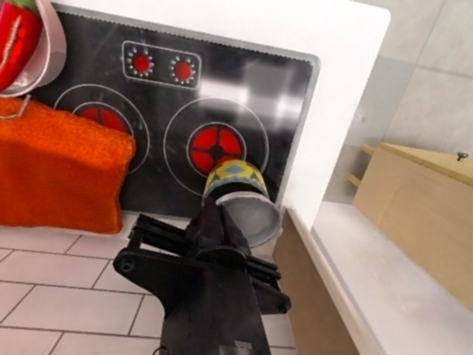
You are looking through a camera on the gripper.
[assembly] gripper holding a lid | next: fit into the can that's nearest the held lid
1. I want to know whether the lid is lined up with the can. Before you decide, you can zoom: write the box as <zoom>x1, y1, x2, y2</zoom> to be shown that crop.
<zoom>150, 130, 300, 280</zoom>
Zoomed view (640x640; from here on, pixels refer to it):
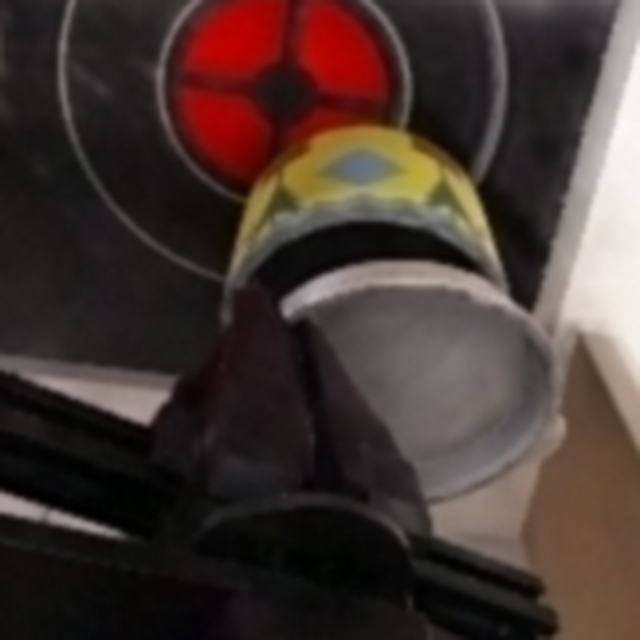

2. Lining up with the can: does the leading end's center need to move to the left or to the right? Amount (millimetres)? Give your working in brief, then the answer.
Leading end at (391, 370), can at (367, 350)
Gap along the axis ≈ 6.6 mm
Pushed straight in, it lands at (390, 352)
Its miss has a component of 22.4 px to the right
Scale that way ≈ 4.82 px/mm
Offset = 22.4 / 4.82 = 4.6 mm
=> 4.6 mm left

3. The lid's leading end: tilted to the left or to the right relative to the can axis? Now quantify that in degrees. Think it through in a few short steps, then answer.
Leading end at (391, 370)
10 mm back along its center line: (395, 409)
If it were straight, that would be at (394, 400)
The difference has a component of 0.9 px to the right
At about 5.23 px/mm, that's 0.9 / 5.23 = 0.2 mm
Its back end leans asin(0.2 / 10) = 1° that way, so its leading end points to the left
=> 1 degree left

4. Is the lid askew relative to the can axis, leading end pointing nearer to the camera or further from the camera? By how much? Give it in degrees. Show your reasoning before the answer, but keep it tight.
Leading end at (391, 370)
10 mm back along its center line: (395, 409)
If it were straight, that would be at (394, 400)
The difference has a component of 9.7 px further from the camera
At about 4.34 px/mm, that's 9.7 / 4.34 = 2.2 mm
Its back end leans asin(2.2 / 10) = 13° that way, so its leading end points nearer to the camera
=> 13 degrees nearer
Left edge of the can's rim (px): (225, 359)
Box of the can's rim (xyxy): [224, 221, 508, 465]
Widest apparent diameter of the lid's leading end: 290 px
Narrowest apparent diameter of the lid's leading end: 201 px
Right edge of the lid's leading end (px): (535, 359)
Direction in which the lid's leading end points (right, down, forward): [-0.05, -0.59, 0.80]
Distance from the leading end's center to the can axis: 4.7 mm
